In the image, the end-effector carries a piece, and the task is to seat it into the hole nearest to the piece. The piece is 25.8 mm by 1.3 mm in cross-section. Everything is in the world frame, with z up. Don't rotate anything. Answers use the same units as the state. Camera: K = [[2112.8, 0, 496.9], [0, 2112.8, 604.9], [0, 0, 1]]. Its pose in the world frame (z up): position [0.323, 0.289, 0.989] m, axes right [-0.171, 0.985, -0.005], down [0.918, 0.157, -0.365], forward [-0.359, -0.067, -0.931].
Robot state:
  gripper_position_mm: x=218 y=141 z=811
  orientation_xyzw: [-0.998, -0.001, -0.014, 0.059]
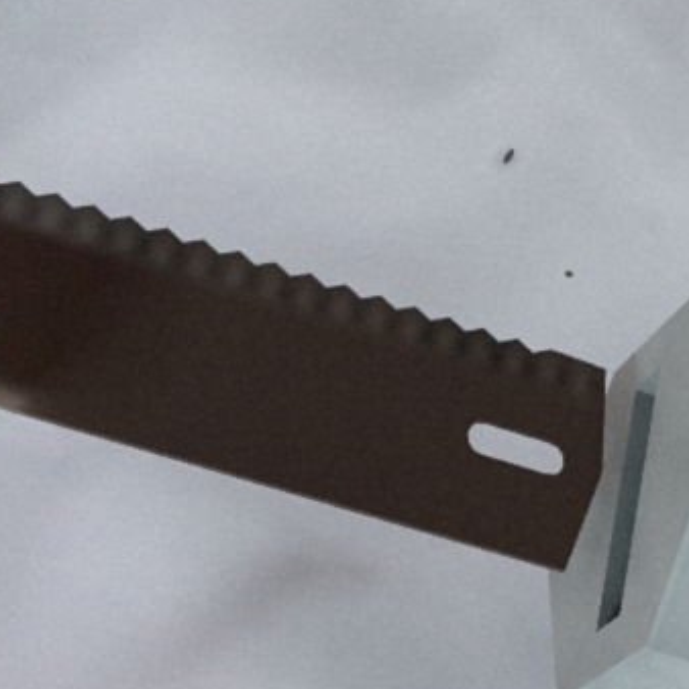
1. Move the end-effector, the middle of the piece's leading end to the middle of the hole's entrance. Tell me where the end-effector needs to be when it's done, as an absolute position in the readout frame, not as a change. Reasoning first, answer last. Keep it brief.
Now at x=218 y=141 z=811
Move by x=3 y=4 z=1
x: 218 + 3 = 221
y: 141 + 4 = 145
z: 811 + 1 = 812
Final answer: x=221 y=145 z=812
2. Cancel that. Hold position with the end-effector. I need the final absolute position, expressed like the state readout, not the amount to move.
x=218 y=141 z=811
